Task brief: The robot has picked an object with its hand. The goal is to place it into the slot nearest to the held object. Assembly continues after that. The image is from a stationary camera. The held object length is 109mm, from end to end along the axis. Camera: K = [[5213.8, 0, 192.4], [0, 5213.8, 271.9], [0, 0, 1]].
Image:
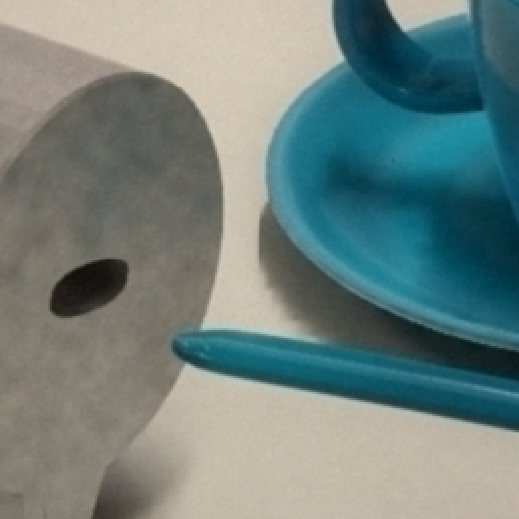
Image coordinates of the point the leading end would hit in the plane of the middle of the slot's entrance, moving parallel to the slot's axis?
(95, 311)
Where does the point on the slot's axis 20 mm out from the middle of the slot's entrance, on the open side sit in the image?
(225, 338)
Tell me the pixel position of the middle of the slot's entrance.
(89, 287)
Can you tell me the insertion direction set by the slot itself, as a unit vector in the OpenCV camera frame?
[-0.79, -0.29, 0.54]
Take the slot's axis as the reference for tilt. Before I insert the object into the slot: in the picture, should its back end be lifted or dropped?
Dropped
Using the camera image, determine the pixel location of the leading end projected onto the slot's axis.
(171, 318)
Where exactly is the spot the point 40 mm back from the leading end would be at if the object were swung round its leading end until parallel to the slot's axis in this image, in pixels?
(458, 448)
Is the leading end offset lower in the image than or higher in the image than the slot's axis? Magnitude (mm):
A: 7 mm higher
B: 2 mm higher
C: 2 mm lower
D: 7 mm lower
C
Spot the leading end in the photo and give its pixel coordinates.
(177, 342)
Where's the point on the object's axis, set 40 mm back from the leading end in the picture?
(497, 402)
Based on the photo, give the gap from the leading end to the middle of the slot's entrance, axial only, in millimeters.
12 mm
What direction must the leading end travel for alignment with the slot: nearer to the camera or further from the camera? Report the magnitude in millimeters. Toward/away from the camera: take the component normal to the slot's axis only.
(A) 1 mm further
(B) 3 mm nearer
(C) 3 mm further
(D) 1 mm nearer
B
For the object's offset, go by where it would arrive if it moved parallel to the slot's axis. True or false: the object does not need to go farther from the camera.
True
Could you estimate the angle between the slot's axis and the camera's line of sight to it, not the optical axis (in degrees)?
56.0 degrees
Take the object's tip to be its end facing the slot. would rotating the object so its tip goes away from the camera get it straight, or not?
yes
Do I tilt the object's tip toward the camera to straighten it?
No.
